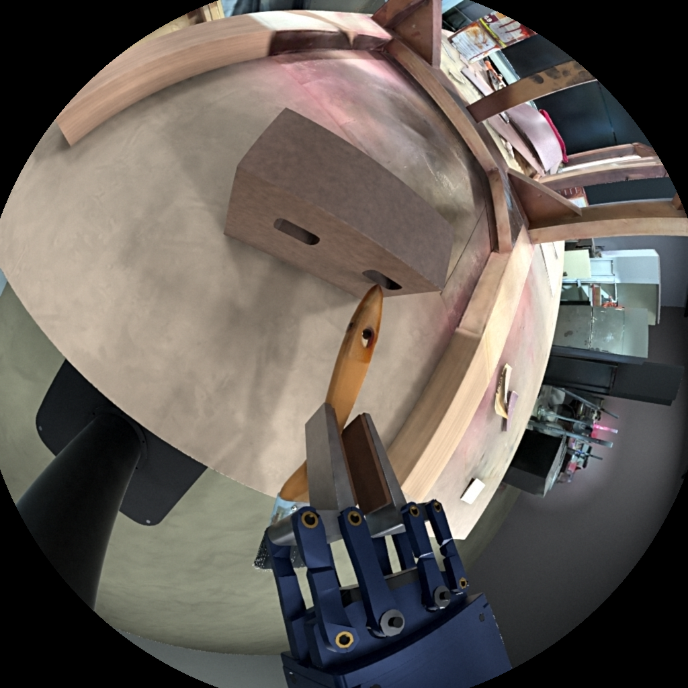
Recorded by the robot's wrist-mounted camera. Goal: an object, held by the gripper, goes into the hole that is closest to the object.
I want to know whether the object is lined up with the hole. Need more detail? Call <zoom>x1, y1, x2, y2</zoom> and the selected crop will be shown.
<zoom>330, 260, 470, 400</zoom>
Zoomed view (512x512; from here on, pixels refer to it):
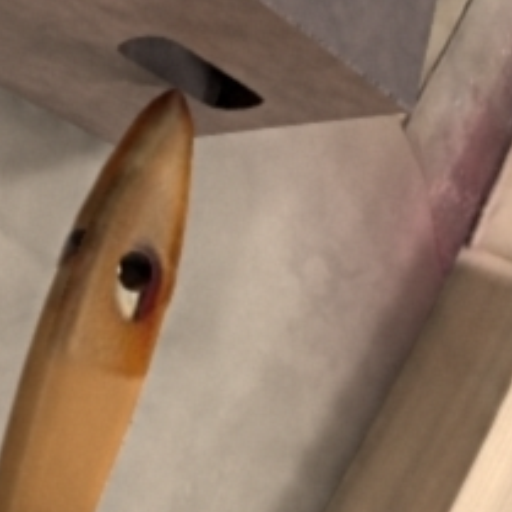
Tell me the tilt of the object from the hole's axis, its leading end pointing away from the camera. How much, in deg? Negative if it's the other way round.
0
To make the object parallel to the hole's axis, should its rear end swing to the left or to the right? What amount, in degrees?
0 degrees
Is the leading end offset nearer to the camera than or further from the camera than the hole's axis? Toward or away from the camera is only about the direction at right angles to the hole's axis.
Further
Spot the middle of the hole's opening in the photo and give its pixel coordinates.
[191, 74]
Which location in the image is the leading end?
[175, 90]
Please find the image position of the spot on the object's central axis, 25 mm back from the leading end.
[131, 229]
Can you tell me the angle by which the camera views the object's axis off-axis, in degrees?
69
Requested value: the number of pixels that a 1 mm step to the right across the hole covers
6.2
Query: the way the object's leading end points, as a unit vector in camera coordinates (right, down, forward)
[0.32, -0.94, 0.10]
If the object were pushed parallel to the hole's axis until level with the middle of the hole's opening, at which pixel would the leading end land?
[177, 86]
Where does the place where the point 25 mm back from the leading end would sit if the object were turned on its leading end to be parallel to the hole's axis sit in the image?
[131, 229]
